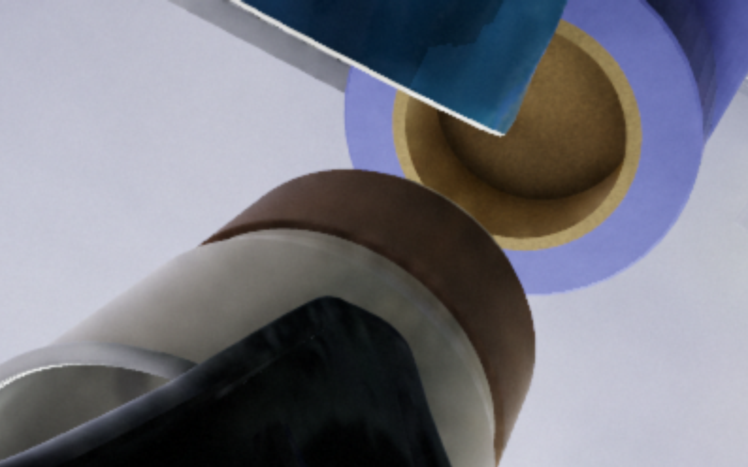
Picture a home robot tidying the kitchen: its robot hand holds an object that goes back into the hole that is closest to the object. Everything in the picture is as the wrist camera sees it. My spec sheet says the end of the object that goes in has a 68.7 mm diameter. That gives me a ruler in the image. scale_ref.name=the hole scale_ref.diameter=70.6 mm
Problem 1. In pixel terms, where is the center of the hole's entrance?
[511, 136]
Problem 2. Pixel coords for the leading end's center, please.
[378, 315]
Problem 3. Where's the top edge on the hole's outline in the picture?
[521, 24]
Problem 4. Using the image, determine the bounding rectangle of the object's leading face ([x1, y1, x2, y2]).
[240, 167, 532, 444]
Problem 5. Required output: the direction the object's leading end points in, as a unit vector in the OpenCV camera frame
[0.38, -0.44, 0.81]
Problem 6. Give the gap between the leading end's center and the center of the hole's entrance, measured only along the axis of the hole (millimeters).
132.5 mm
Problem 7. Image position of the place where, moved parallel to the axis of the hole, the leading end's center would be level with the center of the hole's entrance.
[528, 110]
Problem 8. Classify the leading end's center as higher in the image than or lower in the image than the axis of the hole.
Higher
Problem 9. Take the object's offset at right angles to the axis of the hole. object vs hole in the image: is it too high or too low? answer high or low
high
